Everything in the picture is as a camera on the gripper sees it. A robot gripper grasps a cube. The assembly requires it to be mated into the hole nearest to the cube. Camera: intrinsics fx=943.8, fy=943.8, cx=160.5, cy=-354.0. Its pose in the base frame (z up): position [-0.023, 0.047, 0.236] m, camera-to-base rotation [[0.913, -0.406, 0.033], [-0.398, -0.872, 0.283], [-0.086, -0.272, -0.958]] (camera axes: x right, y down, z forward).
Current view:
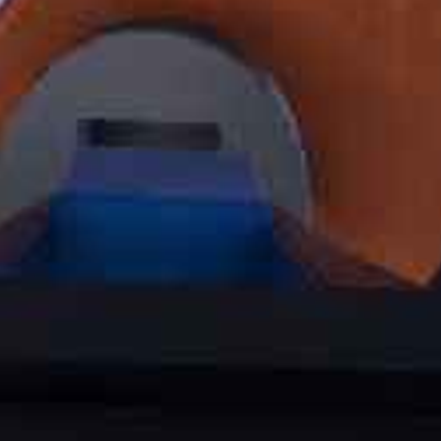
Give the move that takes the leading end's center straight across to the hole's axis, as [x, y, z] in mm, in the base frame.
[-7.6, -1.5, 0.0]

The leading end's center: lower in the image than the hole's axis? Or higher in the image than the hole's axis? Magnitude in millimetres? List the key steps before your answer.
Leading end at [159, 252], hole at [146, 204]
Gap along the axis ≈ 42.4 mm
Pushed straight in, it lands at [178, 180]
Its miss has a component of 24.8 px up in the image
Scale that way ≈ 5.6 px/mm
Offset = 24.8 / 5.6 = 4.4 mm
Answer: 4.4 mm higher

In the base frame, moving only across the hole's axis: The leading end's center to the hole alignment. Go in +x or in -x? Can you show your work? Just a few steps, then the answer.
Move right ≈ -6.4 mm, along [0.92, -0.40, 0.00]
Move down in the image ≈ 4.4 mm, along [-0.40, -0.92, 0.00]
x: -6.4 × 0.92 + 4.4 × -0.4 = -7.6 mm
Answer: -x

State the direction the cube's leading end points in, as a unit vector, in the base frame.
[-0.08, 0.01, -1.00]

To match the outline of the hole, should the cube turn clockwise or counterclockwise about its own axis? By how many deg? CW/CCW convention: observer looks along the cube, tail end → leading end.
2 degrees counterclockwise

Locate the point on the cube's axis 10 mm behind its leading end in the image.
[158, 275]

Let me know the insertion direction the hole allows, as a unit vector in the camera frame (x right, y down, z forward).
[0.09, 0.27, 0.96]

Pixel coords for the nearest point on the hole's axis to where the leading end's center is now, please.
[118, 283]
